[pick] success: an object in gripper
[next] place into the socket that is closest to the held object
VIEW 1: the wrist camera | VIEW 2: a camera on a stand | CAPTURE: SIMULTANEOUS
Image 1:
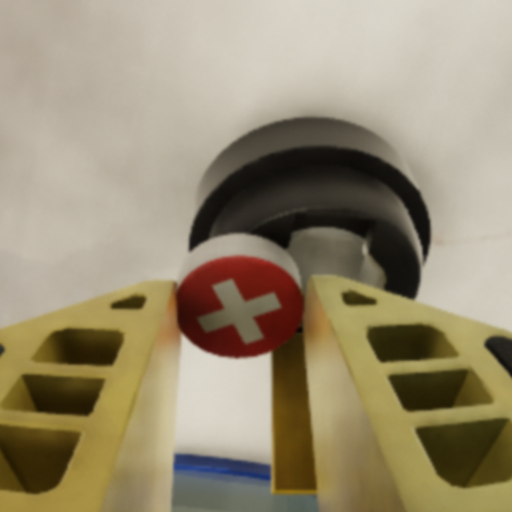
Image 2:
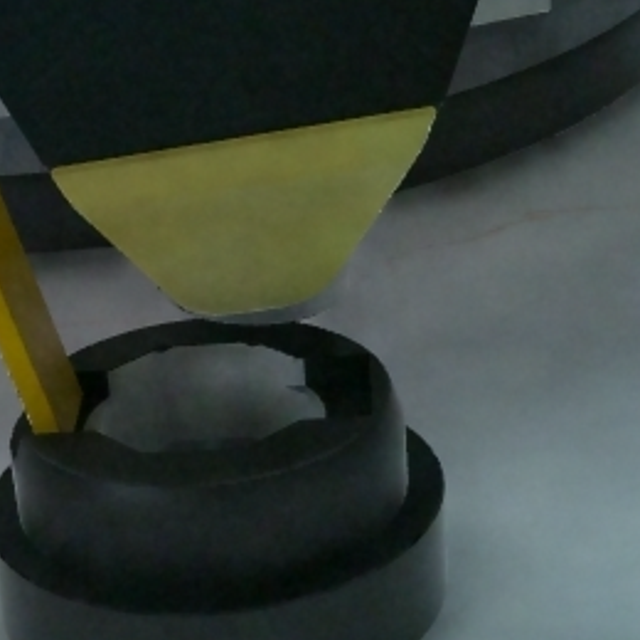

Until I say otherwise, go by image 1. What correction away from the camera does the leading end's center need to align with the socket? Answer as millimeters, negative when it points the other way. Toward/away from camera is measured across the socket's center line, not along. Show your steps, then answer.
Image 1: leading end at (238, 284), socket at (319, 286)
Image 2: leading end at (252, 286), socket at (217, 392)
Let g be the gap along the axis, d the offset away from image 1's camera, and s the offset to the right in image 1
s ≈ -15.0 mm
In image 1 it looks -2.6 mm out along the axis: 0.68 g + 0.73 d + 0.07 s = -2.6
In image 2 it looks 11.8 mm out along the axis: 0.89 g - 0.05 d - 0.44 s = 11.8
Solving: g = 5.4 mm, d = -7.2 mm
=> +7.2
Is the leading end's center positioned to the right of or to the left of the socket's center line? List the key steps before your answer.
Leading end at (238, 284), socket at (319, 286)
Gap along the axis ≈ 5.4 mm
Pushed straight in, it lands at (238, 265)
Its miss has a component of 79.3 px to the left
Scale that way ≈ 5.29 px/mm
Offset = 79.3 / 5.29 = 15.0 mm
=> left
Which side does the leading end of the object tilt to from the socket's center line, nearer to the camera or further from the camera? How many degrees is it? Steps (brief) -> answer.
If it were straight, the object would be seen about 42° from end-on
It's seen about 37° from end-on
Its tail end leans 42 - 37 = 5° nearer to the camera, so its leading end points further from the camera
=> further, 5°
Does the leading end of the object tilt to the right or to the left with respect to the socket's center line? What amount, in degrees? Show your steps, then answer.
Leading end at (238, 284)
10 mm back along its center line: (239, 320)
If it were straight, that would be at (238, 324)
The difference has a component of 1.2 px to the right
At about 6.05 px/mm, that's 1.2 / 6.05 = 0.2 mm
Its tail end leans asin(0.2 / 10) = 1° that way, so its leading end points to the left
=> left, 1°
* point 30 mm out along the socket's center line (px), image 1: (339, 412)
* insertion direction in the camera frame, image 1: [-0.02, -0.51, 0.86]
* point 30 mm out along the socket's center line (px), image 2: (193, 132)
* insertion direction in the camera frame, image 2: [0.15, 0.87, 0.47]
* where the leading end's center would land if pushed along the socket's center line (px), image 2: (256, 328)
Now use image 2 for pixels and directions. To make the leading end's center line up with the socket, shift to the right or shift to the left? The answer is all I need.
left
